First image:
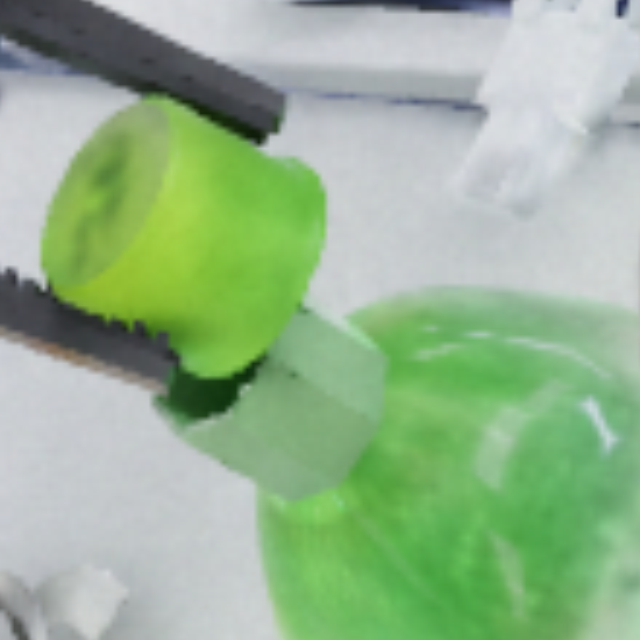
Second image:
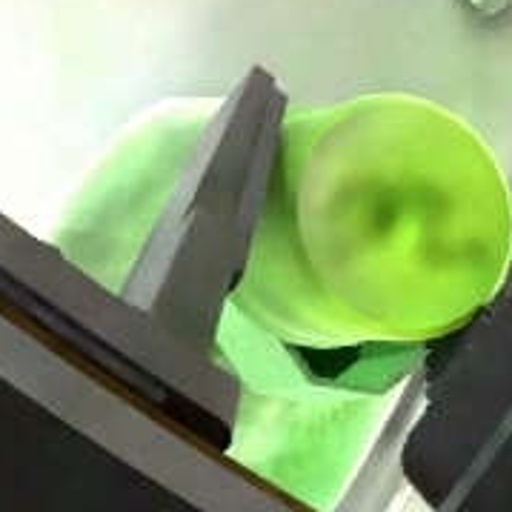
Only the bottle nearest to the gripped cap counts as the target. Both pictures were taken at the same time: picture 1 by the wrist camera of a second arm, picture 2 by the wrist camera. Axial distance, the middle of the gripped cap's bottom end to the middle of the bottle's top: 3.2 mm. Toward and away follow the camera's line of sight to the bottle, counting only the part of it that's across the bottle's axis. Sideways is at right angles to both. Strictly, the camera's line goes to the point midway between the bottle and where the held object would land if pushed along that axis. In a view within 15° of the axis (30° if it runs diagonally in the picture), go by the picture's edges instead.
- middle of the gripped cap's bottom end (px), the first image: (250, 269)
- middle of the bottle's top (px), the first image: (214, 347)
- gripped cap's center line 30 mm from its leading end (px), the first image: (128, 192)
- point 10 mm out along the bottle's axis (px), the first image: (175, 322)
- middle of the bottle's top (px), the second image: (358, 300)
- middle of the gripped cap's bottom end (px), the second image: (316, 228)
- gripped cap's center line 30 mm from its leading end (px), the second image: (395, 199)
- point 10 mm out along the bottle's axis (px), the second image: (384, 294)
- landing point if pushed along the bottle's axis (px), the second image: (309, 231)
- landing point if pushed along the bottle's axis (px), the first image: (262, 277)
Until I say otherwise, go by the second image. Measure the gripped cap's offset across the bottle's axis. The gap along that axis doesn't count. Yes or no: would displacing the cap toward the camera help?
No
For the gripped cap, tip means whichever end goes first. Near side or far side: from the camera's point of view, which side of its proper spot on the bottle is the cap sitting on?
Near side
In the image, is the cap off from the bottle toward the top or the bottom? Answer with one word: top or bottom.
top
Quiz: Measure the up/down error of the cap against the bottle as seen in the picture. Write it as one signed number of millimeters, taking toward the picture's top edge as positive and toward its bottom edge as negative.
+13 mm
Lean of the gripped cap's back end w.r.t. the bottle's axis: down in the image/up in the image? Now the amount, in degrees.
down, 1 degree
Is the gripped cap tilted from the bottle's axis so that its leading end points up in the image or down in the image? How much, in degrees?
up, 1 degree
